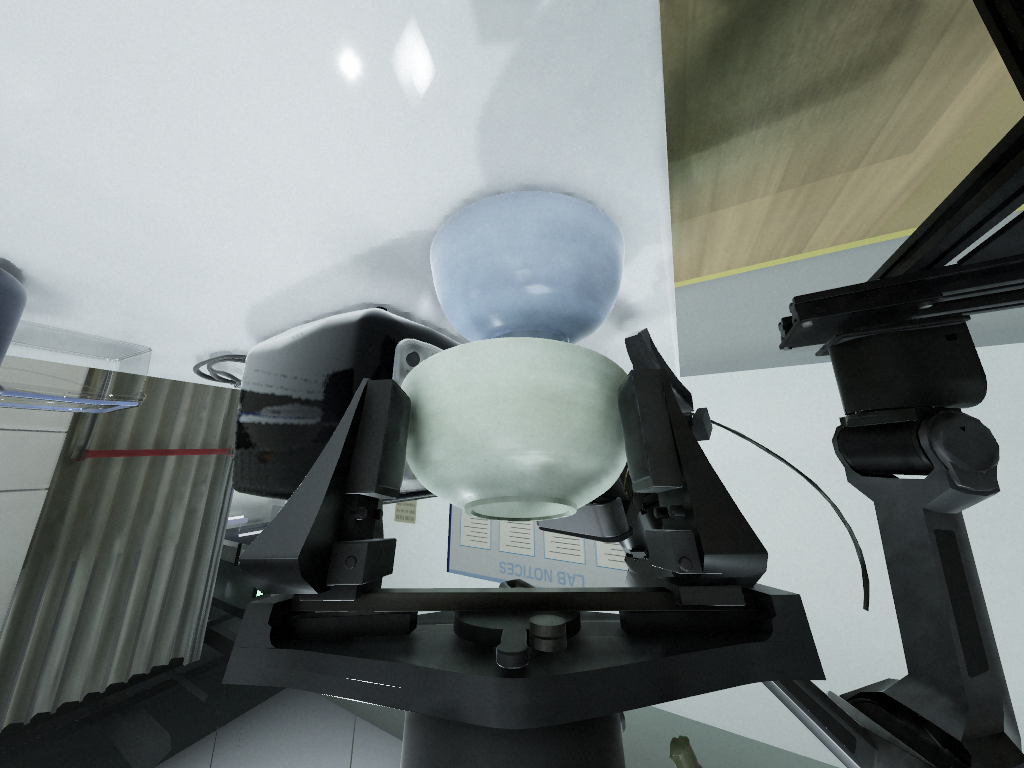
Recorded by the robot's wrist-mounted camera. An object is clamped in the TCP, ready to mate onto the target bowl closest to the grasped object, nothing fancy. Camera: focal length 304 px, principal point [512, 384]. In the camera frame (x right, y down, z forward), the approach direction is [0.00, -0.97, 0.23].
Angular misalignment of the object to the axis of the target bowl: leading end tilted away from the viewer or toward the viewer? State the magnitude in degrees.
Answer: 19° away

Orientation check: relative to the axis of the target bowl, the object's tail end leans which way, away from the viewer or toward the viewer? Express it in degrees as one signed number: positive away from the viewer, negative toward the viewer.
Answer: -19

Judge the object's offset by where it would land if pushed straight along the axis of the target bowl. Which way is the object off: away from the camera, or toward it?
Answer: toward

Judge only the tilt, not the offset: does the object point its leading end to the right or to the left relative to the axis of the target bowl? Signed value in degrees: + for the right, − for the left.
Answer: -1

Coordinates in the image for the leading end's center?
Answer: [517, 409]

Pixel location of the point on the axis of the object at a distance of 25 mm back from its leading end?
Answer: [517, 450]

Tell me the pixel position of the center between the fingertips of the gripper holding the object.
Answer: [511, 383]

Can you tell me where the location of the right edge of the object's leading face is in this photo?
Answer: [630, 407]

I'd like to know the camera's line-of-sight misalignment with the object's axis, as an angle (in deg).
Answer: 62

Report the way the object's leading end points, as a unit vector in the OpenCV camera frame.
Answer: [-0.01, -0.84, 0.54]

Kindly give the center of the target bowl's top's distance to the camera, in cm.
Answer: 20.5 cm

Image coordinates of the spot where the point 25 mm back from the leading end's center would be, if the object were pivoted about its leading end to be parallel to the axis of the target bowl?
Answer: [517, 453]

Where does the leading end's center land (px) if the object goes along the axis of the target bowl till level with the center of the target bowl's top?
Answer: [516, 338]

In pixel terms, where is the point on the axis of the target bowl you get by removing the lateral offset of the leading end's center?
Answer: [528, 413]
